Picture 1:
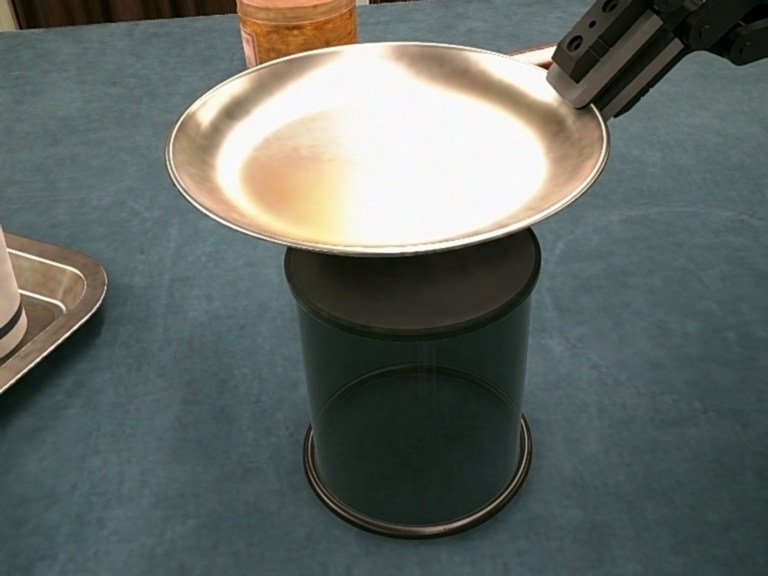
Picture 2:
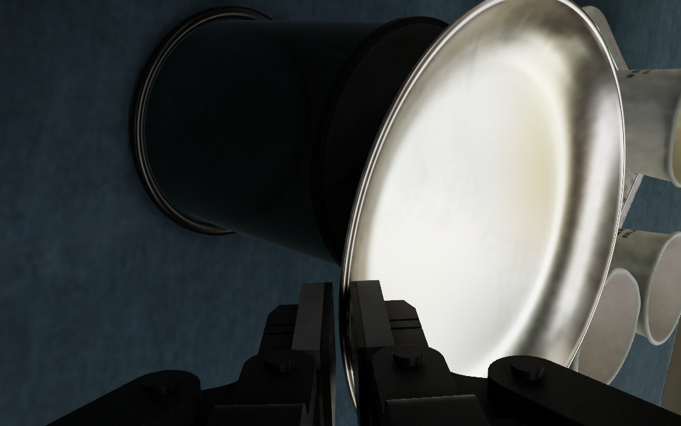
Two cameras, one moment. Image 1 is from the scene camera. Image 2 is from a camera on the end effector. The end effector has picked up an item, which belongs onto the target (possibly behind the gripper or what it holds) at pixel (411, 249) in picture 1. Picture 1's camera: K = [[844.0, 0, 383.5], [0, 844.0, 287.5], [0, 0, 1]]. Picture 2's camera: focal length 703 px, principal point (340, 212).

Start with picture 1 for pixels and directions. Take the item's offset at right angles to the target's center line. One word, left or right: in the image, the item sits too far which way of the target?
left
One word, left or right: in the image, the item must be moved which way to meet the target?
right
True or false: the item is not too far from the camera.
False
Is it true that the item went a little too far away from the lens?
Yes
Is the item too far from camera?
Yes
